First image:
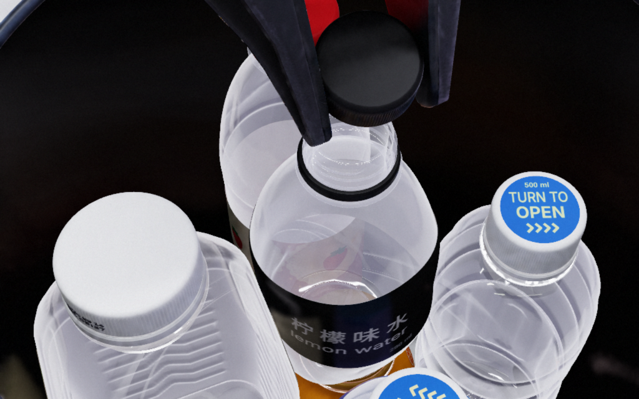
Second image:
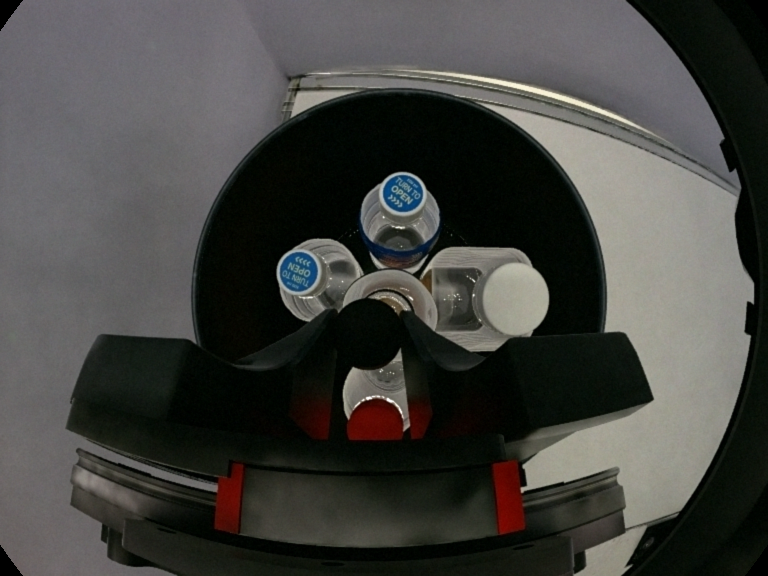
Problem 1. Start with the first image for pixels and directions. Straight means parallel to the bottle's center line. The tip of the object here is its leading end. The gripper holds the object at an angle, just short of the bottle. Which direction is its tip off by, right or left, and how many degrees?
Left, 5 degrees

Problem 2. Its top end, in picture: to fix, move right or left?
left

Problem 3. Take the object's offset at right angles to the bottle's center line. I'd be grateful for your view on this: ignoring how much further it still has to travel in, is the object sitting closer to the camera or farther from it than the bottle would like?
farther

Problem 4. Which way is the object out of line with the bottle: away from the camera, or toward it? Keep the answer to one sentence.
It is out of line away from the camera.

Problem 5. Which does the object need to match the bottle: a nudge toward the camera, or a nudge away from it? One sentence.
It needs a nudge toward the camera.

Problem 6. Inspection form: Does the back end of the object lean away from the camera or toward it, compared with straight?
The back end leans 19° toward the camera.

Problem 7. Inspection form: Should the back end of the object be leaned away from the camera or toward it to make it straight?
The back end should be leaned 19° away from the camera.

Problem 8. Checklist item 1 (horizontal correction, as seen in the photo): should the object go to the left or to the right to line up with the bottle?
Left

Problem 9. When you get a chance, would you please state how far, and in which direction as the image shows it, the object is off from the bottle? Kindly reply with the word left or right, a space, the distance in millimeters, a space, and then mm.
right 3 mm
